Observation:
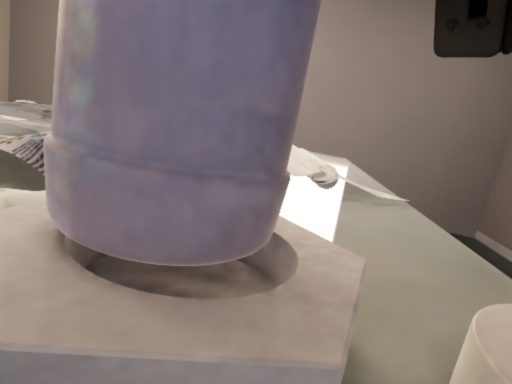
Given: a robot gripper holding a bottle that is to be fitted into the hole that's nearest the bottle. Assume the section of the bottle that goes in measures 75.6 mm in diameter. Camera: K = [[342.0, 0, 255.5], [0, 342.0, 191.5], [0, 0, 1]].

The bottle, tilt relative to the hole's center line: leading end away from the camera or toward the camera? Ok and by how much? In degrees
0°

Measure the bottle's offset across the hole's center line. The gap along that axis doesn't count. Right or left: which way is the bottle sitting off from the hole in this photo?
left

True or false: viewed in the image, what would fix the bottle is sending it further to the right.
True

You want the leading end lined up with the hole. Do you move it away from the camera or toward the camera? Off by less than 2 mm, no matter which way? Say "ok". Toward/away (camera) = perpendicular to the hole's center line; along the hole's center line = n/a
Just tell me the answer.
toward

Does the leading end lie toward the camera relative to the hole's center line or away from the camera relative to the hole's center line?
away

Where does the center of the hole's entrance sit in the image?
[190, 238]

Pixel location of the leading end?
[168, 223]

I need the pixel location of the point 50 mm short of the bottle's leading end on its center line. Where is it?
[188, 75]

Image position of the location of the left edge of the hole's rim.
[71, 225]

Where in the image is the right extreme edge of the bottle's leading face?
[262, 235]

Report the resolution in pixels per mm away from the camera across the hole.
1.1

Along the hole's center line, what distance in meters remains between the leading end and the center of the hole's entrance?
0.0033 m

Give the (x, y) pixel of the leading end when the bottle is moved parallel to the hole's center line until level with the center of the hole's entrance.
[167, 232]

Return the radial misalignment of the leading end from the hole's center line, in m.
0.0086 m
